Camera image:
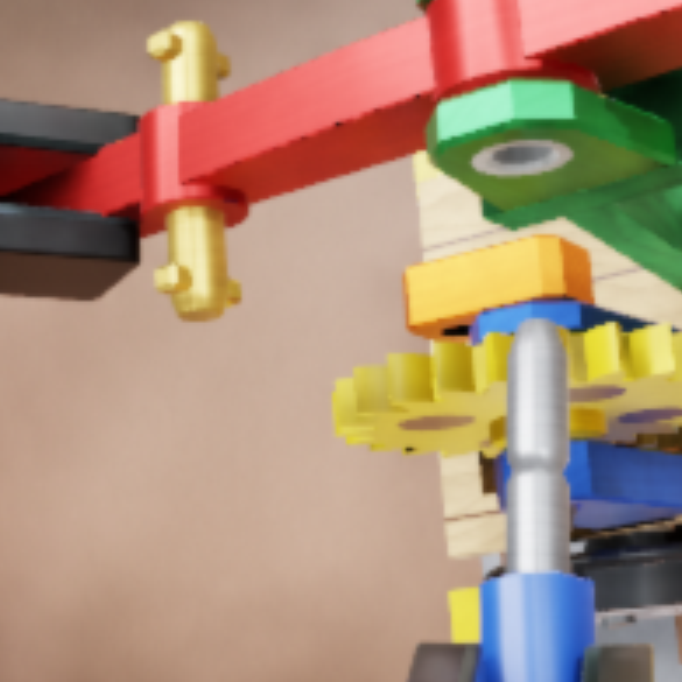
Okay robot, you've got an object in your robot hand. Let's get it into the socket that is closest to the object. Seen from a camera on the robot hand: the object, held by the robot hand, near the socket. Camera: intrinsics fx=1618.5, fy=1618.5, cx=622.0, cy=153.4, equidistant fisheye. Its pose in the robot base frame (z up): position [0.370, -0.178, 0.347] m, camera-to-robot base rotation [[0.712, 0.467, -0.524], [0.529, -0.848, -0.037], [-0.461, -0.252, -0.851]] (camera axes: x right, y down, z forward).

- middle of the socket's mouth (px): (521, 157)
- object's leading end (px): (537, 326)
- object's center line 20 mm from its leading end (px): (537, 489)
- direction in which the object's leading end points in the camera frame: [-0.02, -0.84, 0.54]
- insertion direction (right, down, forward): [-0.11, -0.94, 0.33]
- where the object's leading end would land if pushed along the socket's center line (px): (520, 162)

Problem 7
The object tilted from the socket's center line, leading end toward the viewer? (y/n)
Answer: no

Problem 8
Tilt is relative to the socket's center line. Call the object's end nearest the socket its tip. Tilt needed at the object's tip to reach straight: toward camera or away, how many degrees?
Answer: Toward, 13°

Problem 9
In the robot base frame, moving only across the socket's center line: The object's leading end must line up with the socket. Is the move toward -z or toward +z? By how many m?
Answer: +z, 0.0016 m

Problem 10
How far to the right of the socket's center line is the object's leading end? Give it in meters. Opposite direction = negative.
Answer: -0.0002

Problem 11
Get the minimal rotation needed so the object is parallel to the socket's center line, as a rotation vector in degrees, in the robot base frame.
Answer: [10, 10, -1]

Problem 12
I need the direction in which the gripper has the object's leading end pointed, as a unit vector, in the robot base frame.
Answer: [-0.69, 0.68, -0.23]

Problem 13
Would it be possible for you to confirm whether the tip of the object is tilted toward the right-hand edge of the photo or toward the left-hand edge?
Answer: It is tilted toward the right-hand edge.

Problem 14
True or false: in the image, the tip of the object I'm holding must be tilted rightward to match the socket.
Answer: False
